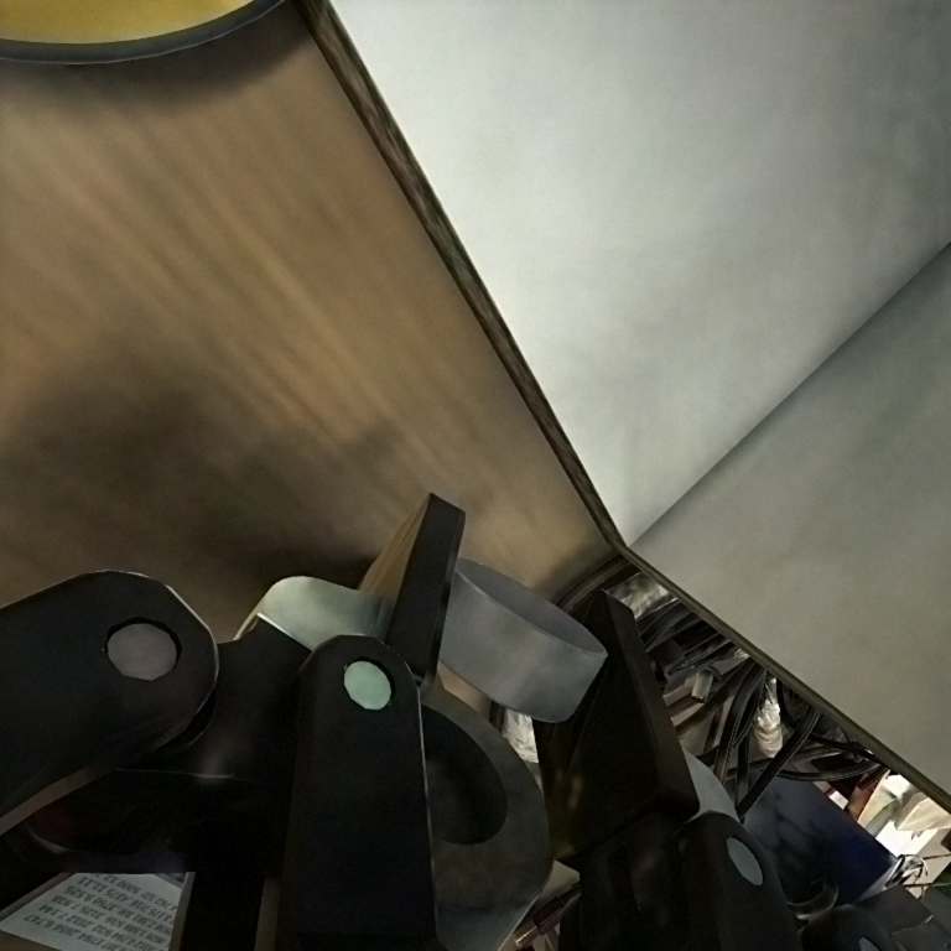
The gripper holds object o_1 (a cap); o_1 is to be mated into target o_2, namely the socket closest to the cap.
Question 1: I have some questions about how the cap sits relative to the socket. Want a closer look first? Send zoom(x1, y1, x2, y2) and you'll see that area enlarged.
zoom(290, 560, 650, 920)
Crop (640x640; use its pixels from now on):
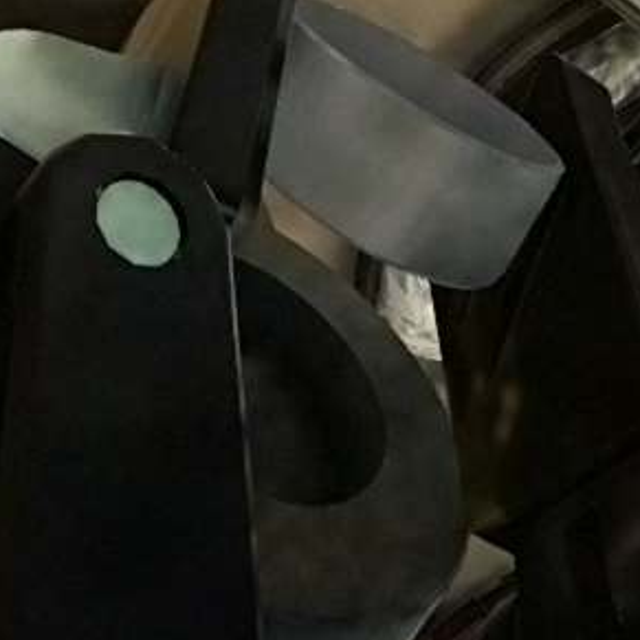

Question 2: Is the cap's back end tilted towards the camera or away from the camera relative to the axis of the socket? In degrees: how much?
Away, 6.7°

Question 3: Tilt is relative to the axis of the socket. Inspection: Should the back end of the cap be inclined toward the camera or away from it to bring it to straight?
The back end should be inclined 6.7° toward the camera.

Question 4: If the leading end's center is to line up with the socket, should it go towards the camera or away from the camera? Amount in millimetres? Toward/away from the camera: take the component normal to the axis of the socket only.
Towards, 0.3 mm
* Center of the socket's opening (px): (247, 359)
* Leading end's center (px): (355, 190)
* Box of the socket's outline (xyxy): [101, 243, 386, 505]
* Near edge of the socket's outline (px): (187, 452)
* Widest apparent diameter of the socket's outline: 334 px
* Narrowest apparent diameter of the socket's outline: 193 px
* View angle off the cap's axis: 73.7°
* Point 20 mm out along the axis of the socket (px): (363, 179)
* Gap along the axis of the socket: 18.6 mm
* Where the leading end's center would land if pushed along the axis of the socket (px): (248, 357)
